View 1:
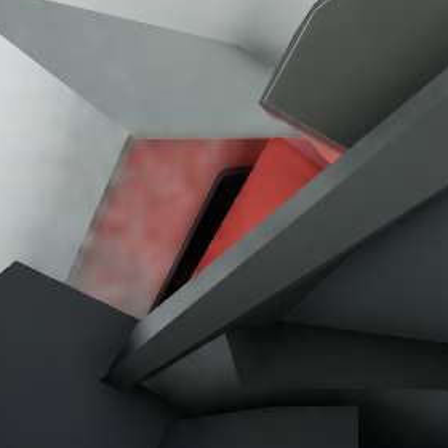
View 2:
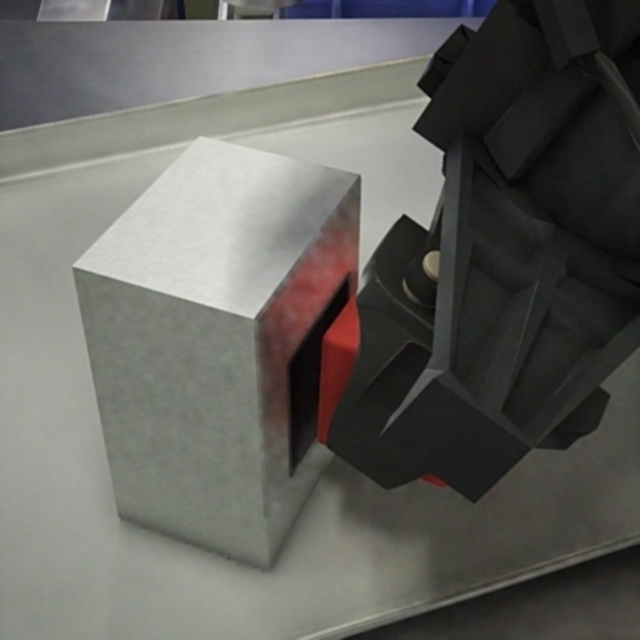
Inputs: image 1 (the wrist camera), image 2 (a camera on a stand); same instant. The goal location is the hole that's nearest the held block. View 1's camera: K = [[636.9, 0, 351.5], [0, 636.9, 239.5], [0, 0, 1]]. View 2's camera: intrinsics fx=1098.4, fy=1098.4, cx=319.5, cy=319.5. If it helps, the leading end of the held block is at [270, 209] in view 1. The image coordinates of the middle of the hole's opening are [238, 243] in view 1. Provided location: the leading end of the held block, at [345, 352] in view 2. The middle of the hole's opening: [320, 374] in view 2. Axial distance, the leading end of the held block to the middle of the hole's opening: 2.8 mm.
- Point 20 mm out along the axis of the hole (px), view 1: [310, 299]
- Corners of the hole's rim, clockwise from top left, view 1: [222, 175], [318, 166], [248, 290], [142, 334]
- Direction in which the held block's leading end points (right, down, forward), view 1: [-0.78, -0.59, 0.21]
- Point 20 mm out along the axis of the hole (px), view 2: [391, 396]
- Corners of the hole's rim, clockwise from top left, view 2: [348, 277], [345, 382], [292, 472], [289, 364]
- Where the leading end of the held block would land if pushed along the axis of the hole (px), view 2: [336, 349]
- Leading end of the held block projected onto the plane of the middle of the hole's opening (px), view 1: [260, 201]
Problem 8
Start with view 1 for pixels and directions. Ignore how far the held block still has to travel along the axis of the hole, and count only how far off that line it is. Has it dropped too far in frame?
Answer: No
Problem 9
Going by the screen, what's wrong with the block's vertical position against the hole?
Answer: It's high
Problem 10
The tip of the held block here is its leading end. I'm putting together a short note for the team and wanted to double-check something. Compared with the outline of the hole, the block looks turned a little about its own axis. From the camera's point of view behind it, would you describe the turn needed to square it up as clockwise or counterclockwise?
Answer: Counterclockwise
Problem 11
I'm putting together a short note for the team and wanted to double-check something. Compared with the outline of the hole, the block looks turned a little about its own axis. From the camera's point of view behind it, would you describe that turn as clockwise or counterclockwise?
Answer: Clockwise
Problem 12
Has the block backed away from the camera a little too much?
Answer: No
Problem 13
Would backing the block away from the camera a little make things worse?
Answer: No
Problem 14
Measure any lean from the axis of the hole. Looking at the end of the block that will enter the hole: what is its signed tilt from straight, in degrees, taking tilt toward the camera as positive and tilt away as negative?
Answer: 2°
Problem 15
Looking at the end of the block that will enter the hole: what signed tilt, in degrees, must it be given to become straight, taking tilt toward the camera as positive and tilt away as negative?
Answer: -2°
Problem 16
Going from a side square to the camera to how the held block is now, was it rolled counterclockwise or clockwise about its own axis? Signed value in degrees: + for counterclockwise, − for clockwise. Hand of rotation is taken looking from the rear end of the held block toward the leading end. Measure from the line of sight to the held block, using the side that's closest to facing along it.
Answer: +21
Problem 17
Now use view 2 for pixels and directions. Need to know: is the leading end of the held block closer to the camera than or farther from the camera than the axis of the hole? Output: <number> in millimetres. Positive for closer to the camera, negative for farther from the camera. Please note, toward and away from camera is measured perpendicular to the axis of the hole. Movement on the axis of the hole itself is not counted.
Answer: -7.6
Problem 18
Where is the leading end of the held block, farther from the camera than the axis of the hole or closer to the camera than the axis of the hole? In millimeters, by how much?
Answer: Farther, 7.6 mm
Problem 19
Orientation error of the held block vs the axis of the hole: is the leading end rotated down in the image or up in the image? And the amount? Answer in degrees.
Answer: Up, 2 degrees
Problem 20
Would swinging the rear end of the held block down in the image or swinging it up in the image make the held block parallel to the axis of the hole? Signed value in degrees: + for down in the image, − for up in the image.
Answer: -2
